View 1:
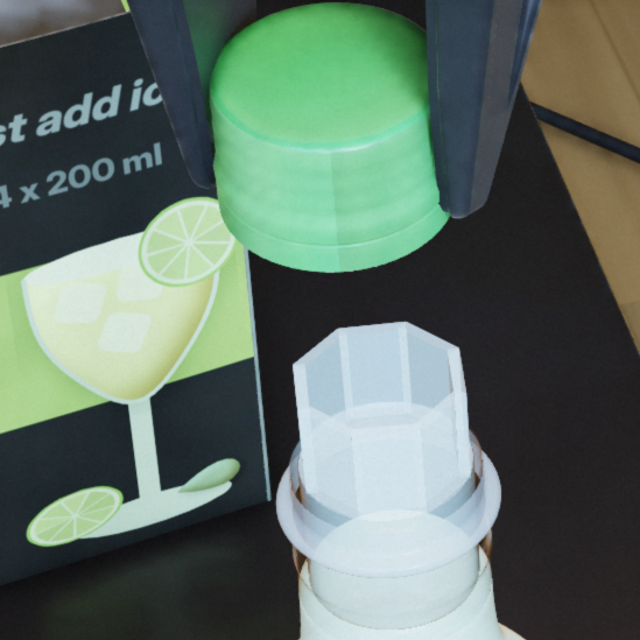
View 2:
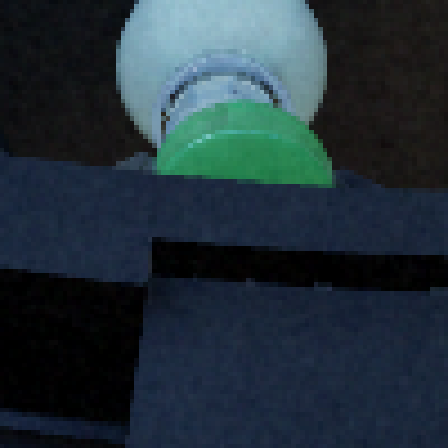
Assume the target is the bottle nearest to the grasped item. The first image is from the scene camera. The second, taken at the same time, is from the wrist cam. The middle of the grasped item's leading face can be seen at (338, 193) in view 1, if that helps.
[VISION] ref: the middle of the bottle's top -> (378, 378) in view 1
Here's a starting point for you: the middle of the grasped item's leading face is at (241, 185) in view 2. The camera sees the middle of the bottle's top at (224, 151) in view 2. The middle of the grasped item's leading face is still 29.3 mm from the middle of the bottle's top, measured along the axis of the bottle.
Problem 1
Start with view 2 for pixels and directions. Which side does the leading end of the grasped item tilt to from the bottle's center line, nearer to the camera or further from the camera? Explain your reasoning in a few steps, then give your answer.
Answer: If it were straight, the grasped item would be seen about 18° from end-on
It's seen about 15° from end-on
Its tail end leans 18 - 15 = 3° nearer to the camera, so its leading end points further from the camera
Answer: Further
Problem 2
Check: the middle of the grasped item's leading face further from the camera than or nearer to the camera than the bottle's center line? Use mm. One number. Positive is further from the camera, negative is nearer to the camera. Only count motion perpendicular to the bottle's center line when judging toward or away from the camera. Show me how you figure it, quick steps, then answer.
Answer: View 2: leading end at (241, 185), bottle at (224, 151)
View 1: leading end at (338, 193), bottle at (378, 378)
Let g be the gap along the axis, d the offset away from view 2's camera, and s the offset to the right in view 2
s ≈ 2.2 mm
In view 2 it looks 5.1 mm out along the axis: 0.28 g + 0.96 d - 0.02 s = 5.1
In view 1 it looks 20.2 mm out along the axis: 0.75 g + 0.65 d + 0.09 s = 20.2
Solving: g = 29.5 mm, d = -3.2 mm
Answer: -3.2
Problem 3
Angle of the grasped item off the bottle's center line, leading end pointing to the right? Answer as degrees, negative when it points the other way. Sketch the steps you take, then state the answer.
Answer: Leading end at (241, 185)
10 mm back along its center line: (242, 205)
If it were straight, that would be at (243, 208)
The difference has a component of 1.1 px to the left
At about 7.54 px/mm, that's 1.1 / 7.54 = 0.1 mm
Its tail end leans asin(0.1 / 10) = 1° that way, so its leading end points to the right
Answer: 1
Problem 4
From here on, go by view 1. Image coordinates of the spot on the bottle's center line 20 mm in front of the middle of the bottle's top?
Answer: (367, 241)
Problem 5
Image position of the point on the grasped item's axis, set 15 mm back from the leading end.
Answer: (329, 83)
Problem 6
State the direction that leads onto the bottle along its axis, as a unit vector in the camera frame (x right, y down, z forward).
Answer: [0.03, 0.74, 0.68]
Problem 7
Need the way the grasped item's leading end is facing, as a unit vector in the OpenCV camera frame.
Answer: [0.02, 0.70, 0.71]
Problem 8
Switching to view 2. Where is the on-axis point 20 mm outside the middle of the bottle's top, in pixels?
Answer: (226, 187)
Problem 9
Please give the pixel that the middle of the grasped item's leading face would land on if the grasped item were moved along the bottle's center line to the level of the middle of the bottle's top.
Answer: (237, 132)
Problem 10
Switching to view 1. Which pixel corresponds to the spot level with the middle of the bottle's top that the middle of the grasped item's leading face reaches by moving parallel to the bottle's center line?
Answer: (356, 397)
